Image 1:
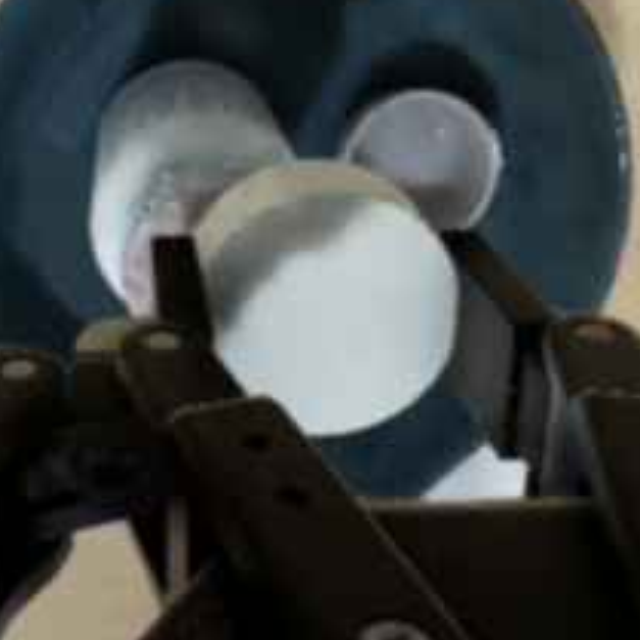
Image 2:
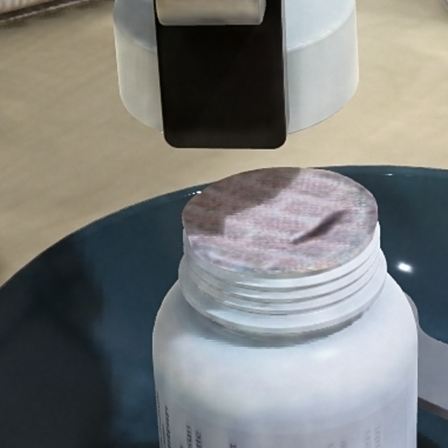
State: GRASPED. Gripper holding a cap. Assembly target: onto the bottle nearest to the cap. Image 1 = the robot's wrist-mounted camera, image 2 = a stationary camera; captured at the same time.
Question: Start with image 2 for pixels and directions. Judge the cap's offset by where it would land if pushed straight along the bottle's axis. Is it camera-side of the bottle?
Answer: No.
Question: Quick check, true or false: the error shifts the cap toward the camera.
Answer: False
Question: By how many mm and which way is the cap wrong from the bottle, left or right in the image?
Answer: 6 mm left
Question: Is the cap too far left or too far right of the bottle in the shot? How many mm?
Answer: Left, 6 mm
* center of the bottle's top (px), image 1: [214, 274]
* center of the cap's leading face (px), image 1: [307, 276]
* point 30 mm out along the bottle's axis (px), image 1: [228, 349]
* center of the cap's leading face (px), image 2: [239, 82]
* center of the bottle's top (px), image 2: [279, 215]
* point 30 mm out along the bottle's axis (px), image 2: [274, 70]
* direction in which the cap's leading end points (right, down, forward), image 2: [0.05, 0.81, 0.59]
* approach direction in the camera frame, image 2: [0.03, 0.81, 0.59]
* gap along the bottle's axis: 19 mm
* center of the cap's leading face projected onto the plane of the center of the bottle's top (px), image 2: [243, 172]
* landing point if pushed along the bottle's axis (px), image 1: [290, 235]
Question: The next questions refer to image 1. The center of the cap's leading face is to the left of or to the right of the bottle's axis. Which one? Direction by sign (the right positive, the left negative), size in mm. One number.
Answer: 17
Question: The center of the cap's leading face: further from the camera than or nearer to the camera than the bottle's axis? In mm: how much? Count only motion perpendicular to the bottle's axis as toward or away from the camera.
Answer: nearer, 4 mm
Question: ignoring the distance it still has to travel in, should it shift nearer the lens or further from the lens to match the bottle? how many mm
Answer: further from the lens, 4 mm
